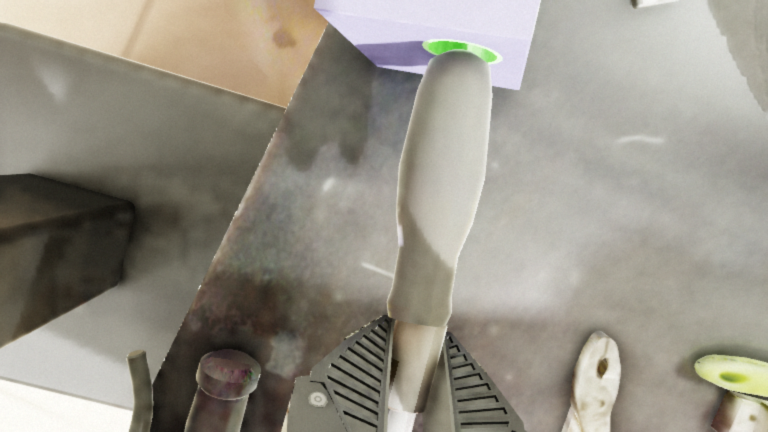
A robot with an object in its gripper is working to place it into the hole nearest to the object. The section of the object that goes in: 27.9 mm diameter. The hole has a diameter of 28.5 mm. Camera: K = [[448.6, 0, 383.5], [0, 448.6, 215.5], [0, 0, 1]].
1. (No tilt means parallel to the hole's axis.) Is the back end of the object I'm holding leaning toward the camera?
Yes.
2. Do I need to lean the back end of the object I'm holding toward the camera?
No.
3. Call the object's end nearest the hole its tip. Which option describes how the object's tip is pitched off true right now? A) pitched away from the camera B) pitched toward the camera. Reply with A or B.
A
